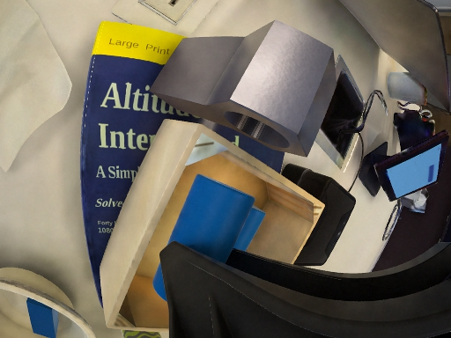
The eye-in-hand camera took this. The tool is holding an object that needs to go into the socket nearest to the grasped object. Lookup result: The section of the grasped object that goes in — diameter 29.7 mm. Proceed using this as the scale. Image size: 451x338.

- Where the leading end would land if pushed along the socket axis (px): [254, 130]
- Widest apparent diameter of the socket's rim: 74 px
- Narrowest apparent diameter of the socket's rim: 17 px
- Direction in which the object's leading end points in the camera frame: [0.39, -0.92, 0.04]
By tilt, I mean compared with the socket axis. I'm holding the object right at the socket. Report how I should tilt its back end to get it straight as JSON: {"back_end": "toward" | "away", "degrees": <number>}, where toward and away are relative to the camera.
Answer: {"back_end": "away", "degrees": 2.0}
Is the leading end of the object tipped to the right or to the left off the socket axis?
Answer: Left
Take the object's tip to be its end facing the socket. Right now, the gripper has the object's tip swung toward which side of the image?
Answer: Left
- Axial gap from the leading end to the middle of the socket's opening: 28 mm
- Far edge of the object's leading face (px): [227, 184]
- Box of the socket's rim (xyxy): [223, 111, 289, 147]
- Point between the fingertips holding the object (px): [191, 248]
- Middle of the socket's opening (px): [256, 130]
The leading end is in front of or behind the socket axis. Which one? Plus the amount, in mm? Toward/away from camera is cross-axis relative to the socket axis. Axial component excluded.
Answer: 2 mm behind
